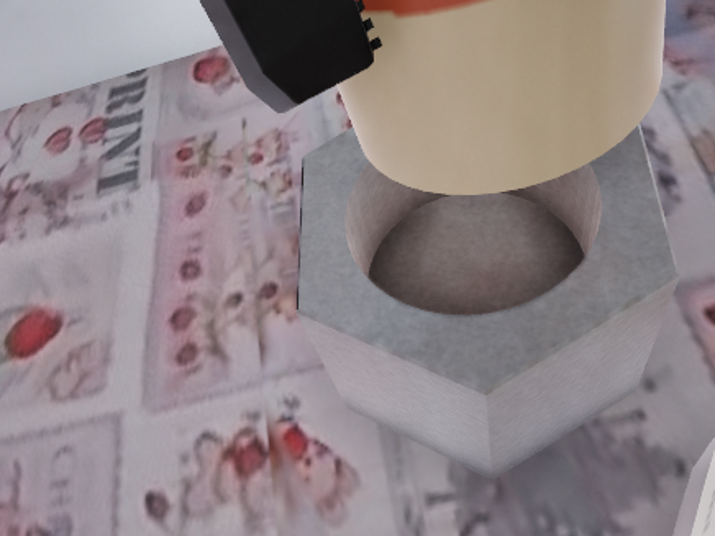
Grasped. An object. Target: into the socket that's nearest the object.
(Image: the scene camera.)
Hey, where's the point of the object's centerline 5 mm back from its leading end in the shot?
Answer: (491, 50)

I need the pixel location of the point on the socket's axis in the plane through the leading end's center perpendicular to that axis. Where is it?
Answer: (455, 70)

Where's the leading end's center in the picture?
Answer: (498, 92)

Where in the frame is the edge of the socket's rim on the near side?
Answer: (471, 315)

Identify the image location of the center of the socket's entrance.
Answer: (467, 206)

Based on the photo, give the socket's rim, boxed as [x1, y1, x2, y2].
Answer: [345, 112, 601, 314]

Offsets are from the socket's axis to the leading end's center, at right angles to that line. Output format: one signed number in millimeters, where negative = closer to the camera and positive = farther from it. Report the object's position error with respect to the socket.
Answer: -4.0

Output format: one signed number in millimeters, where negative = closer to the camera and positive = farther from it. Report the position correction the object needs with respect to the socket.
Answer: 4.0

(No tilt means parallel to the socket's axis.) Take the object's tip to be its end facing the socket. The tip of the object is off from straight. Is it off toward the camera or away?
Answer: toward

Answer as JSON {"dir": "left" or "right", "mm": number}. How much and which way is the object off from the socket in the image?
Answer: {"dir": "right", "mm": 4.2}

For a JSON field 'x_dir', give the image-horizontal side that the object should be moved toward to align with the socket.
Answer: left

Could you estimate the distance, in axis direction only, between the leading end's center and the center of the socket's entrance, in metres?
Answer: 0.0243 m

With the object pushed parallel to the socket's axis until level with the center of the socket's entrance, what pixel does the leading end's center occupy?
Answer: (500, 227)

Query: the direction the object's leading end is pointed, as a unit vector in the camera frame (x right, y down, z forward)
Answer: [0.35, 0.60, 0.72]

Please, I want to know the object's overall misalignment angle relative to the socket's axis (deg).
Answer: 11°
